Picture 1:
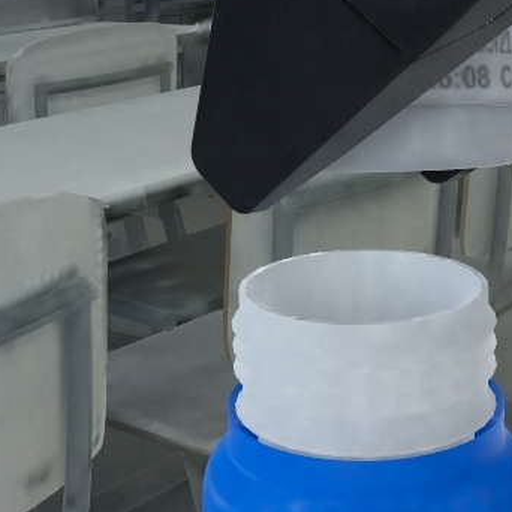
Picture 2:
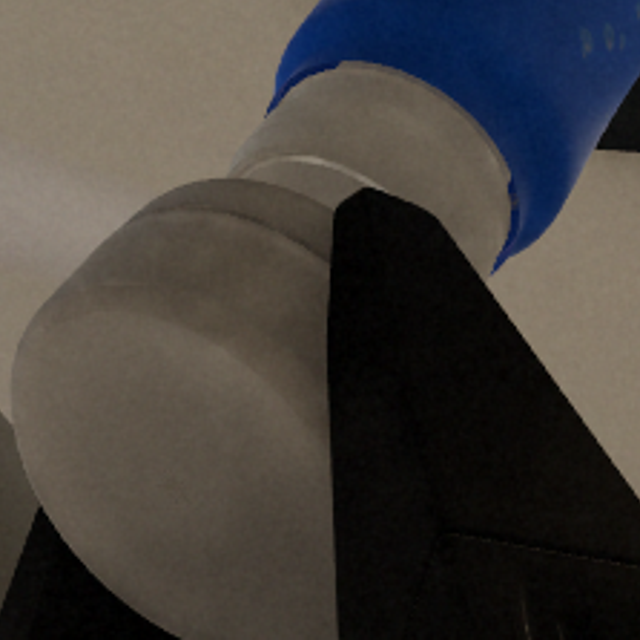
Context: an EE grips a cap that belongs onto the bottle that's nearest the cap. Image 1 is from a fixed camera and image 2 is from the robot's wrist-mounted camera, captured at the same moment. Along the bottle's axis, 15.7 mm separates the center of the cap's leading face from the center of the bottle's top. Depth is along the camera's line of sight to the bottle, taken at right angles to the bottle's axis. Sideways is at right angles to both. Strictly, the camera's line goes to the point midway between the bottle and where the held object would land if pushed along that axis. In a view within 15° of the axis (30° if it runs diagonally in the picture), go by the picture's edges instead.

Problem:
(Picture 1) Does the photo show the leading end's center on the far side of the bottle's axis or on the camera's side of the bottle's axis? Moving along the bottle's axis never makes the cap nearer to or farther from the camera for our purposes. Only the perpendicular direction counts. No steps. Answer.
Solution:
Far side
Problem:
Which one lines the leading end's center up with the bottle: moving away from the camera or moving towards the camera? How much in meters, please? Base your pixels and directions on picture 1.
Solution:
Towards, 0.002 m
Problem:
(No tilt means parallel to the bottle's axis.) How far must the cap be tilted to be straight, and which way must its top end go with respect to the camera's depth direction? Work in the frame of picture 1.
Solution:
9 degrees, top end toward the camera
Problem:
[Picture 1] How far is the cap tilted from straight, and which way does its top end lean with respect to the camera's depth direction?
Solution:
9 degrees, top end away from the camera
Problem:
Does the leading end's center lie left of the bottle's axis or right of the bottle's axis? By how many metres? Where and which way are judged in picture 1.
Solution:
Right, 0.001 m
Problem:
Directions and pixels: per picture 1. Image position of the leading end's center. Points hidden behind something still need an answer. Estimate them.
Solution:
(367, 163)
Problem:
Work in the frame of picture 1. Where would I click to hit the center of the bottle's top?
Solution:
(362, 284)
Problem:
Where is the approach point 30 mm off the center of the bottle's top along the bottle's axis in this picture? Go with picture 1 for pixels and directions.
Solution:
(358, 56)
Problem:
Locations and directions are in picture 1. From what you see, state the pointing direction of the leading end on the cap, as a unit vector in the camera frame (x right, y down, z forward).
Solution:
[0.02, 1.00, 0.06]
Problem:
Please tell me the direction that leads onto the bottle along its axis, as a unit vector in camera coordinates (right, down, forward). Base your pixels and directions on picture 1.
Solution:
[0.02, 0.97, 0.22]
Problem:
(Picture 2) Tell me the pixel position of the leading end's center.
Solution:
(276, 347)
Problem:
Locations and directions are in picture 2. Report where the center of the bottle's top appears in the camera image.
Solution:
(330, 261)
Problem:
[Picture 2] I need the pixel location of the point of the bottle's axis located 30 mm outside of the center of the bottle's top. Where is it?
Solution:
(196, 467)
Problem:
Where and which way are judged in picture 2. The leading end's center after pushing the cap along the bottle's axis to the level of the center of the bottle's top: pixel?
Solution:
(339, 250)
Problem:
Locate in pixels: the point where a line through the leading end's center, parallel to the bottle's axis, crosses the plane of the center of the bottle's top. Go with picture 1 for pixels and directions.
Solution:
(369, 278)
